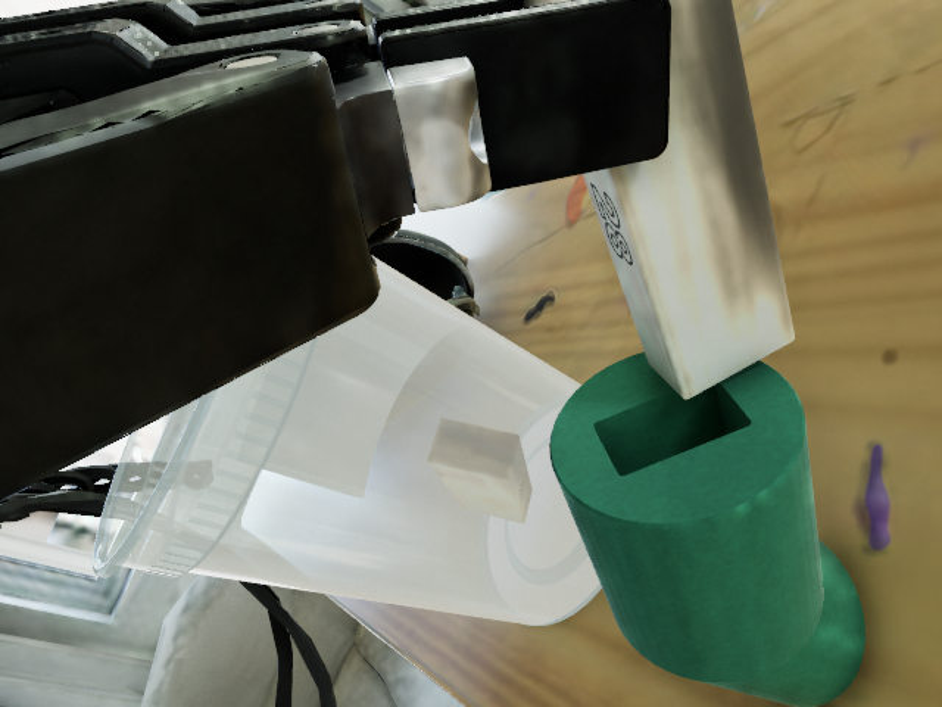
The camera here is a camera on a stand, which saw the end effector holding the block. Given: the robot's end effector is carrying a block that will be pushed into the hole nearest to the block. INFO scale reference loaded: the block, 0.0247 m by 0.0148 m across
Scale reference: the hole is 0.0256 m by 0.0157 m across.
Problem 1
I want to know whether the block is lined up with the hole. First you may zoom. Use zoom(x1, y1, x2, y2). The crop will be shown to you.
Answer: zoom(350, 0, 920, 570)
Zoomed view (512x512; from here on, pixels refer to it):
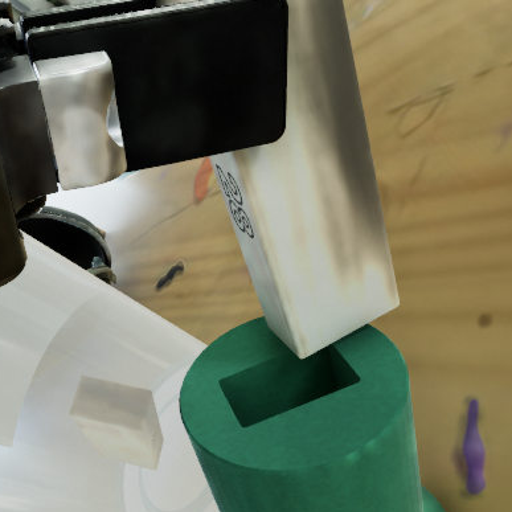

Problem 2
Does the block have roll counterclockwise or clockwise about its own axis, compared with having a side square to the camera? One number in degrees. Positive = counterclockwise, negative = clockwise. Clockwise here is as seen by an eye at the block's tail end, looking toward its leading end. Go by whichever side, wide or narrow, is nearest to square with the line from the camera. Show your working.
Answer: Across its leading end, its midline runs from (283, 344) to (380, 290)
Square to the camera, that would run from (276, 330) to (390, 303)
So it's rolled about 24° counterclockwise
=> 24

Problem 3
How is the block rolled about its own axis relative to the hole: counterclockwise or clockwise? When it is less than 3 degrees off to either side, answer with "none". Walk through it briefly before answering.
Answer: Across its leading end, its midline runs from (283, 344) to (380, 290)
Matched to the hole, that would run from (280, 340) to (383, 293)
So it's rolled about 7° counterclockwise
=> counterclockwise

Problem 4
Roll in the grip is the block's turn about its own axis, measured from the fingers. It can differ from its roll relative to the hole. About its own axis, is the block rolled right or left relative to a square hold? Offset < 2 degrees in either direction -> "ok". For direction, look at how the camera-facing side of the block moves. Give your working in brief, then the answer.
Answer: Across its leading end, its midline runs from (283, 344) to (380, 290)
Square in the fingers, that would run from (280, 340) to (384, 294)
So it's rolled about 7° right
=> right

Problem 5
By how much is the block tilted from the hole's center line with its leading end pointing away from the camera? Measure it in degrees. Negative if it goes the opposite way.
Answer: 1

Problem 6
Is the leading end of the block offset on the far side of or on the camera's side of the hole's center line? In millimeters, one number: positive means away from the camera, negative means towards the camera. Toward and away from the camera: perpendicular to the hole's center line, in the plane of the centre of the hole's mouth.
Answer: 15.6

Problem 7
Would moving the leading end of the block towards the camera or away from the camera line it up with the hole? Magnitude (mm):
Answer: towards, 15.6 mm

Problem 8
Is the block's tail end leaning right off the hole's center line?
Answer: no

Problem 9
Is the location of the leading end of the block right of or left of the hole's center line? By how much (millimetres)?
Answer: right, 12.1 mm
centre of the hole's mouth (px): (286, 380)
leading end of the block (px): (332, 317)
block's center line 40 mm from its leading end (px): (289, 160)
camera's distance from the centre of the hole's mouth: 14.0 cm
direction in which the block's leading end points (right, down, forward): [0.39, 0.73, 0.55]
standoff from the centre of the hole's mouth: 1.3 mm
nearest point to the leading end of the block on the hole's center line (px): (284, 376)
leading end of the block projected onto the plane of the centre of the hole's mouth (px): (332, 321)
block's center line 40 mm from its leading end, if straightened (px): (301, 155)
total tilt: 3 degrees
